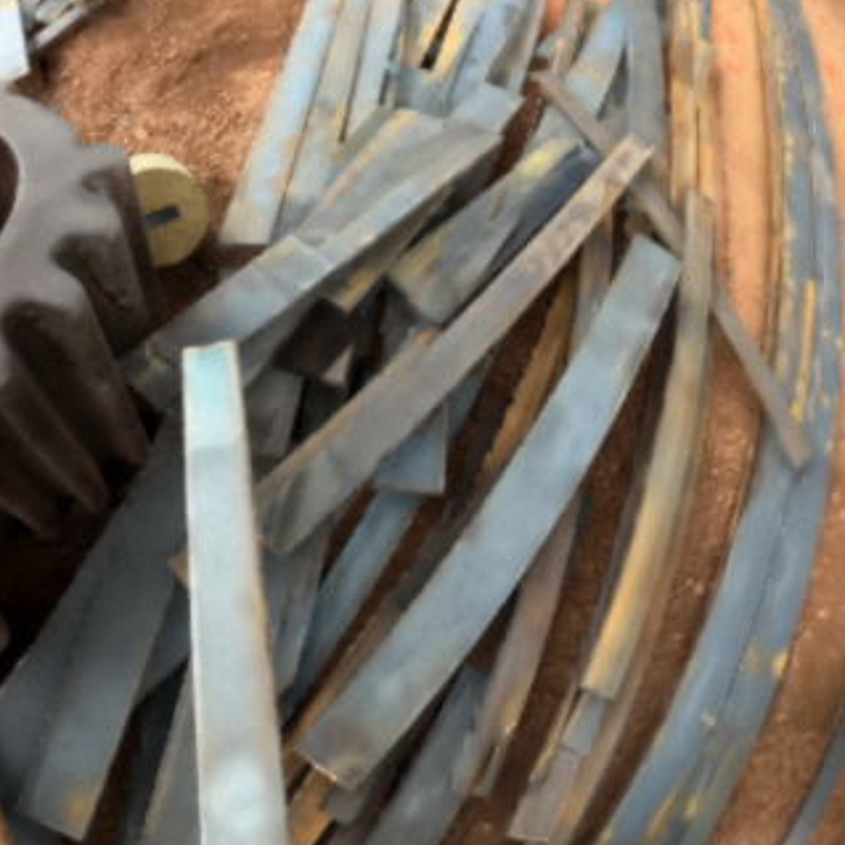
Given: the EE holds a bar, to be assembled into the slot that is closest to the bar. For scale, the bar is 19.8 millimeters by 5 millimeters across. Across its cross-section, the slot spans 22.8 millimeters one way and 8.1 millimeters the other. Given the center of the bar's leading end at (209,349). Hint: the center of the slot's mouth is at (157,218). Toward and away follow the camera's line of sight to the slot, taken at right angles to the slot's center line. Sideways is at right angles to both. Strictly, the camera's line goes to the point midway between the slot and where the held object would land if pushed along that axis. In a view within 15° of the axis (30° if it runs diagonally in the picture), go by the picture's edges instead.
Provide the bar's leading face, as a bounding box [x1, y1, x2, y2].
[181, 339, 237, 359]
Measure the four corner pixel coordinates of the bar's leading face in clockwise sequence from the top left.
(181,349), (235,339), (237,349), (184,359)
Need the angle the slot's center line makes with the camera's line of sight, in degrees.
21
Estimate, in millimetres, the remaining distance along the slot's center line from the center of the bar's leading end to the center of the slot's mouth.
Hard to tell from this far: probably 116 to 150 mm. A closer look would help.
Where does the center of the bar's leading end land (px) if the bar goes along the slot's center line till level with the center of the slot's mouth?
(157,228)
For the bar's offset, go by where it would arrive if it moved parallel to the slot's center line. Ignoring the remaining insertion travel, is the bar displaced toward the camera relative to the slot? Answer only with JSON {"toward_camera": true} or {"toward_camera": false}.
{"toward_camera": false}
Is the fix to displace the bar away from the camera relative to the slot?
No
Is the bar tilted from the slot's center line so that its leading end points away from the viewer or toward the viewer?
toward
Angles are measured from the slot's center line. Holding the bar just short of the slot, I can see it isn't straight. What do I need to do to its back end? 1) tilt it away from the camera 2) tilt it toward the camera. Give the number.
2
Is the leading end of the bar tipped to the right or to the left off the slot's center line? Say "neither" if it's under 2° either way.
right
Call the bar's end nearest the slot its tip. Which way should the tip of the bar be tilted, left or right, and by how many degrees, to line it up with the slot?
Left, 13 degrees
